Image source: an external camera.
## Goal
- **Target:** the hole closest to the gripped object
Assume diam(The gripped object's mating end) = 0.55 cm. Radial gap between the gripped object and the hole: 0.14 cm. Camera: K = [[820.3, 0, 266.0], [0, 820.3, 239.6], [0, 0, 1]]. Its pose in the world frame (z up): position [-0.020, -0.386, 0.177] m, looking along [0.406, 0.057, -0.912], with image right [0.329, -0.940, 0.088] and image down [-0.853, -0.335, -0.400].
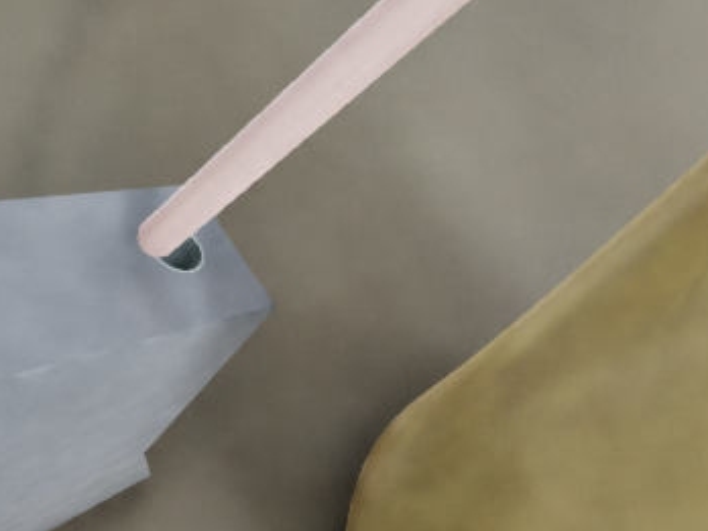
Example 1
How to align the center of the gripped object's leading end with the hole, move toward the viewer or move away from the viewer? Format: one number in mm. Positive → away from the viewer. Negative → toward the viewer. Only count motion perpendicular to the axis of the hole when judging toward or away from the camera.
7.5

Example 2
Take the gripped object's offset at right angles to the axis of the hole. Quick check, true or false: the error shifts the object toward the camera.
True

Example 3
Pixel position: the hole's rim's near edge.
(164, 262)

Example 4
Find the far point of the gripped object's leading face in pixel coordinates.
(157, 233)

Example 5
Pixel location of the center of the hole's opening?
(175, 247)

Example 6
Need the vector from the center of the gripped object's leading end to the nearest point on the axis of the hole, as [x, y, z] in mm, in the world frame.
[5.8, -3.2, -4.7]

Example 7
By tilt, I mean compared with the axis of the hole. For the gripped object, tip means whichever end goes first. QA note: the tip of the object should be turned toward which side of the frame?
Right

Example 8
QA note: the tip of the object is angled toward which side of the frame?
Left

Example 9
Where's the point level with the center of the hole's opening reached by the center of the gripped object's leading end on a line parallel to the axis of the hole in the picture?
(136, 262)

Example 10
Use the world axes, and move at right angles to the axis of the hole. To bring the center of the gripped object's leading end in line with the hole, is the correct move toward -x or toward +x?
+x

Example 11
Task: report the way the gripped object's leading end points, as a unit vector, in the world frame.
[-0.39, 0.47, -0.80]

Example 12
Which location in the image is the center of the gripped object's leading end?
(149, 244)

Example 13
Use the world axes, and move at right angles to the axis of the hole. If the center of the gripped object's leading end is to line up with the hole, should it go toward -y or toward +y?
-y

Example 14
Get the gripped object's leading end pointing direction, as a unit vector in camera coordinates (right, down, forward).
[-0.63, 0.49, 0.60]

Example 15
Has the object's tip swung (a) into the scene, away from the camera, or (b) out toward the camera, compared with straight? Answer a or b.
a

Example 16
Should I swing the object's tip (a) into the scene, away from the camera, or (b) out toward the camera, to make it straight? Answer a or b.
b

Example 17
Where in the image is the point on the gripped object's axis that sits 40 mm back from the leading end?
(366, 51)

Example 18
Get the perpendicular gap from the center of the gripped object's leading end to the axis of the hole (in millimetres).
8.1 mm
